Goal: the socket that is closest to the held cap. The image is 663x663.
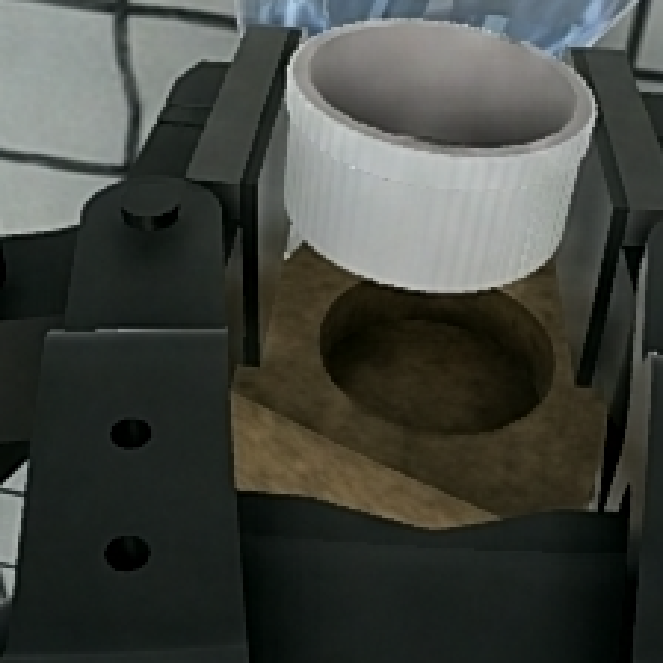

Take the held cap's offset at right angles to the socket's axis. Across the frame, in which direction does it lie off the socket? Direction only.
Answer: left

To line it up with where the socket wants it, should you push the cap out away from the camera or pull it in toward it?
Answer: Push out

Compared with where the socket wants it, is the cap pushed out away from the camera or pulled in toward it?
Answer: Pulled in

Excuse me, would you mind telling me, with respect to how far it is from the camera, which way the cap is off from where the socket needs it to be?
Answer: Too near the camera

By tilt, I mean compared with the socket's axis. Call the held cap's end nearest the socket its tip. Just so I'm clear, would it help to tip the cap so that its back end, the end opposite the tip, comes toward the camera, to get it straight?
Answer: Yes
